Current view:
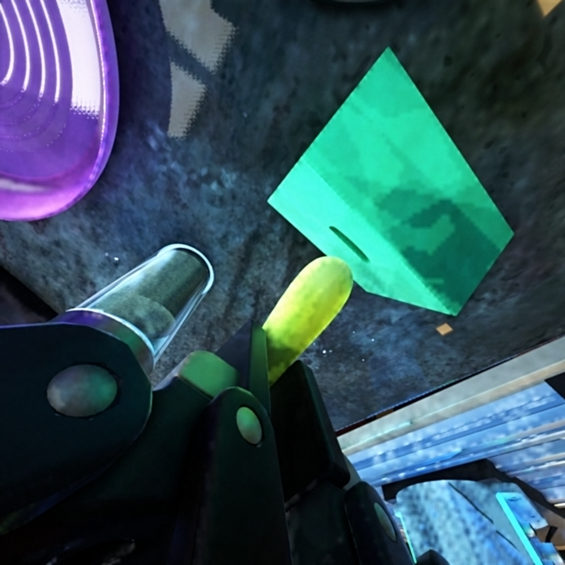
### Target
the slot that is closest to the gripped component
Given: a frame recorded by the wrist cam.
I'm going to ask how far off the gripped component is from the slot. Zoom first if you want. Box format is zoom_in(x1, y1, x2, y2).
zoom_in(230, 180, 460, 410)
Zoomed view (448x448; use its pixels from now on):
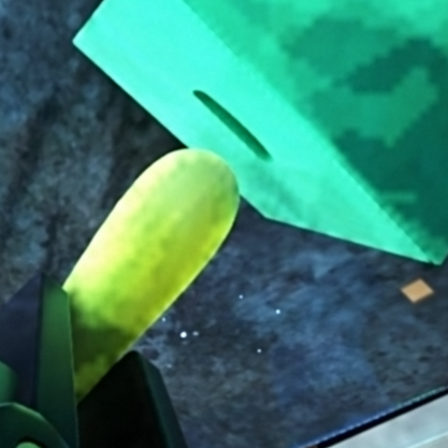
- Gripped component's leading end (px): (221,161)
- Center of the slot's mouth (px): (236,127)
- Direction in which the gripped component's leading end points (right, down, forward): [0.61, -0.78, 0.15]
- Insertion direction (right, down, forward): [0.61, -0.79, 0.05]
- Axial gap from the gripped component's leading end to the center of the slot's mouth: 7.5 mm
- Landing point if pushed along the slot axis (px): (243,131)
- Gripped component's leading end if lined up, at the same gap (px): (214,156)
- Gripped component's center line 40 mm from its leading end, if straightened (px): (100,322)
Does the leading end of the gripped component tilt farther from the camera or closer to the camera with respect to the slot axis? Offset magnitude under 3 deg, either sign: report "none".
Farther
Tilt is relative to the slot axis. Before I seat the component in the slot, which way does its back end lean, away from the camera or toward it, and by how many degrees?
Toward the camera, by 6 degrees.
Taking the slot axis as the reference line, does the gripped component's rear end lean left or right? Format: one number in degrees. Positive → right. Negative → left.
0
